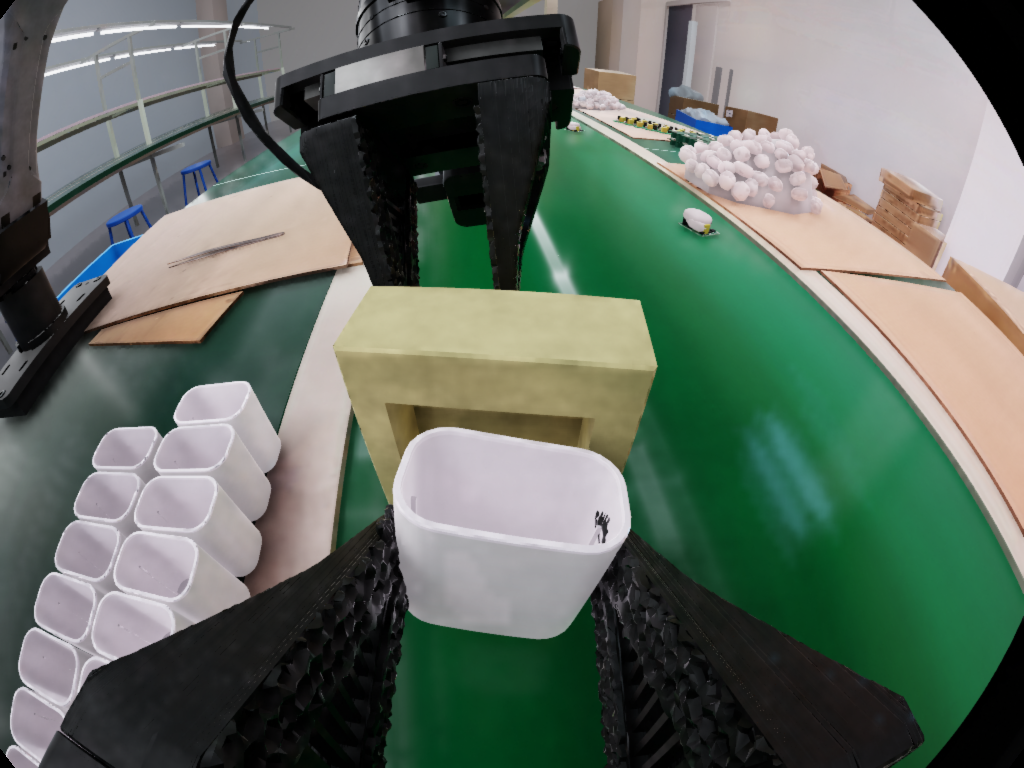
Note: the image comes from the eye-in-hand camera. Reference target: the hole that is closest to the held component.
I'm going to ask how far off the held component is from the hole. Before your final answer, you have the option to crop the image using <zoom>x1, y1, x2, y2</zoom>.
<zoom>330, 298, 800, 768</zoom>
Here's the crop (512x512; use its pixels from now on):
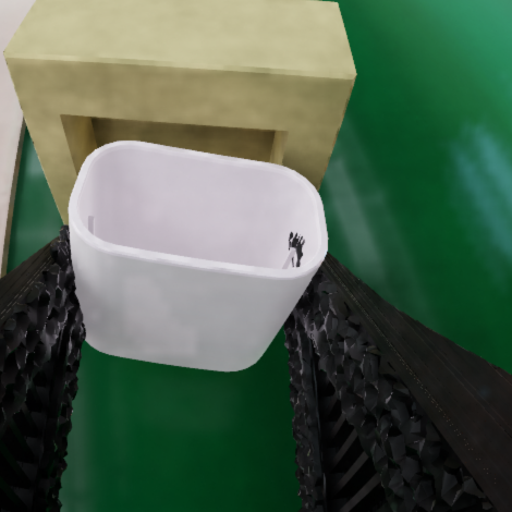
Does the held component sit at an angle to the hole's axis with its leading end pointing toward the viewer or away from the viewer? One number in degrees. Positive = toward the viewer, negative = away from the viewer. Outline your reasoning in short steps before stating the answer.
If it were straight, the held component would be seen about 59° from end-on
It's seen about 50° from end-on
Its rear end leans 59 - 50 = 9° toward the viewer, so its leading end points away from the viewer
Final answer: -9
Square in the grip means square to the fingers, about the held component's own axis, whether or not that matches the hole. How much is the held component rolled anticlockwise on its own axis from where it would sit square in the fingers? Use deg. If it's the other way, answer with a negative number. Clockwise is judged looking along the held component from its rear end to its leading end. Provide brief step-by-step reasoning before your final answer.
Across its leading end, its midline runs from (112, 206) to (269, 232)
Square in the fingers, that would run from (112, 213) to (271, 226)
So it's rolled about 7° clockwise
Final answer: -7
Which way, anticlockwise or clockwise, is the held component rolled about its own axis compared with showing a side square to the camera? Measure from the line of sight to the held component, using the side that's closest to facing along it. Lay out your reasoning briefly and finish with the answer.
Across its leading end, its midline runs from (112, 206) to (269, 232)
Square to the camera, that would run from (112, 210) to (270, 228)
So it's rolled about 5° clockwise
Final answer: Clockwise
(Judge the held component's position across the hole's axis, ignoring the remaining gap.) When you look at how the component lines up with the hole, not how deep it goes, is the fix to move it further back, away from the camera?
No
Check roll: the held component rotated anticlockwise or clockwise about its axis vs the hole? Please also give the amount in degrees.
8 deg clockwise
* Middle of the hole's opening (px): (174, 187)
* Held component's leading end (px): (191, 220)
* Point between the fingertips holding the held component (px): (188, 255)
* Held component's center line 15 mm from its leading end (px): (185, 276)
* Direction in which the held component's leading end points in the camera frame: [0.07, -0.56, 0.83]
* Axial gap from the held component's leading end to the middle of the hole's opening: 7.9 mm
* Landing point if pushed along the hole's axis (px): (194, 192)
